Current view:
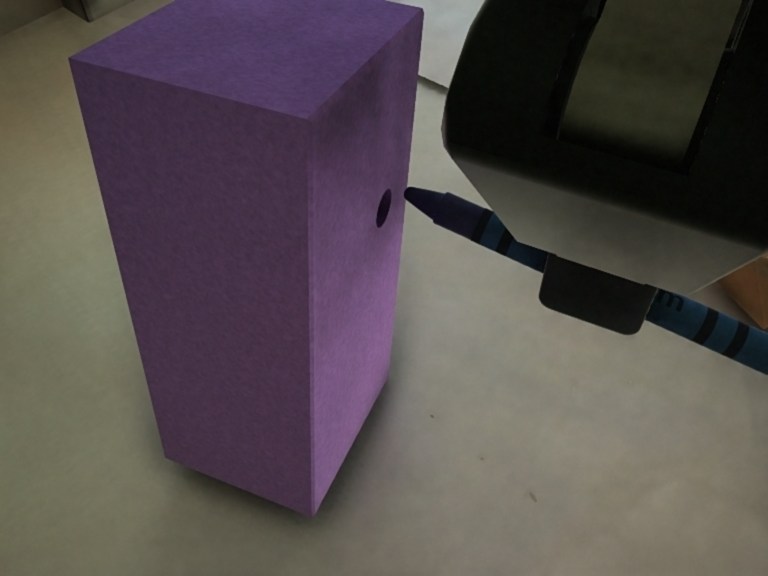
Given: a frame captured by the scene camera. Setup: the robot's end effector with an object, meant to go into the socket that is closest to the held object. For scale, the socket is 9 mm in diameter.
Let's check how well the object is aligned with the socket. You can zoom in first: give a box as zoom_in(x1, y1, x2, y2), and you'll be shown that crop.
zoom_in(310, 130, 490, 310)
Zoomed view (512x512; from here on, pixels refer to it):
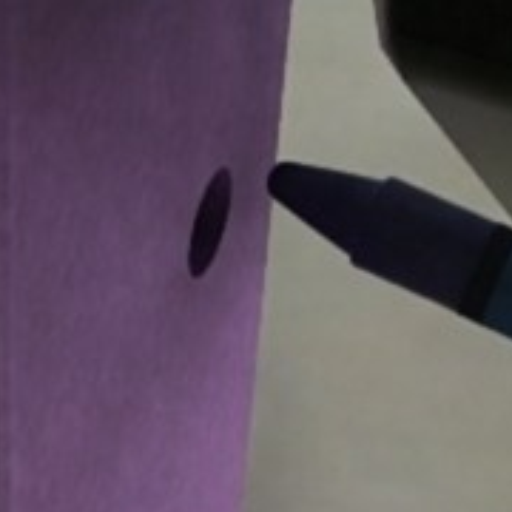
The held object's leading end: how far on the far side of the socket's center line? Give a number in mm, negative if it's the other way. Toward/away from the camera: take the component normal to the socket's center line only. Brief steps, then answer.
Leading end at (269, 174), socket at (210, 223)
Gap along the axis ≈ 2.6 mm
Pushed straight in, it lands at (239, 166)
Its miss has a component of 12.5 px away from the camera
Scale that way ≈ 3.36 px/mm
Offset = 12.5 / 3.36 = 3.7 mm
=> 3.7
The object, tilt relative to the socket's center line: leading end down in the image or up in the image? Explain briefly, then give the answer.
Leading end at (269, 174)
10 mm back along its center line: (382, 225)
If it were straight, that would be at (387, 206)
The difference has a component of 19.1 px down in the image
At about 12.77 px/mm, that's 19.1 / 12.77 = 1.5 mm
Its rear end leans asin(1.5 / 10) = 9° that way, so its leading end points up in the image
=> Up
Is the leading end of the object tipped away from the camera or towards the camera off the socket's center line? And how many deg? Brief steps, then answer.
Leading end at (269, 174)
10 mm back along its center line: (382, 225)
If it were straight, that would be at (387, 206)
The difference has a component of 1.2 px away from the camera
At about 2.42 px/mm, that's 1.2 / 2.42 = 0.5 mm
Its rear end leans asin(0.5 / 10) = 3° that way, so its leading end points towards the camera
=> 3 degrees towards
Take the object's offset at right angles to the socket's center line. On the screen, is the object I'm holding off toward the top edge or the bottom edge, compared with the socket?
top
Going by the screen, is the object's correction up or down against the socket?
The correction is down on the screen.
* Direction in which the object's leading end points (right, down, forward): [-0.89, -0.43, 0.17]
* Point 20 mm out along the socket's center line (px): (452, 291)
